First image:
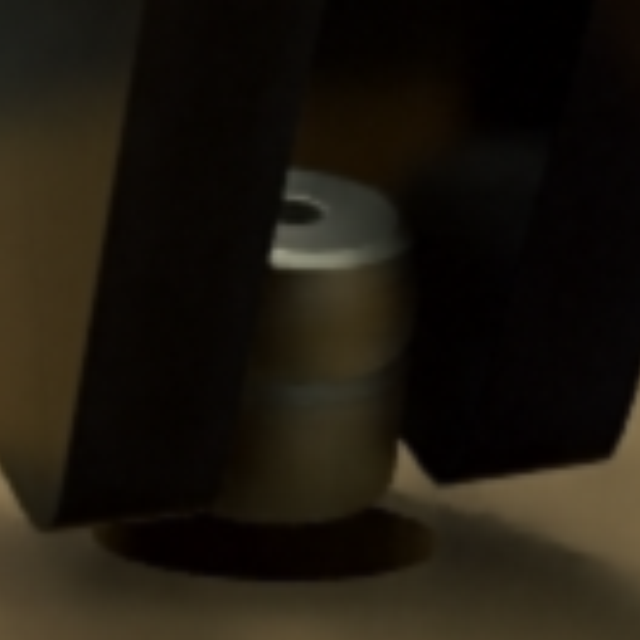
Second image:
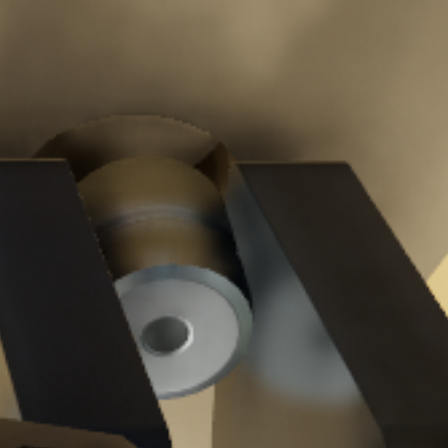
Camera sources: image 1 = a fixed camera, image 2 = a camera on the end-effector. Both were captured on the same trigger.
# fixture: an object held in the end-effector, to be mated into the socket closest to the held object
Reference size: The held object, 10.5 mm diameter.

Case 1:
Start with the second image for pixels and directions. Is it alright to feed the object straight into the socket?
Not yet. Tilt the object's back end 4° to the left and 12° away from the viewer, pivoting on its leading end. Then push it straight in.
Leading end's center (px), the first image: [260, 468]
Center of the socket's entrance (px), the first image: [264, 535]
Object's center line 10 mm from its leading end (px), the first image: [286, 232]
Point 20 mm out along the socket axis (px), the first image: [289, 26]
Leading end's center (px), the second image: [140, 223]
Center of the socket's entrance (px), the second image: [128, 192]
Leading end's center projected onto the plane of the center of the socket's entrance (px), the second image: [136, 189]
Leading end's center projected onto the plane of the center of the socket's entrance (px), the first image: [256, 537]
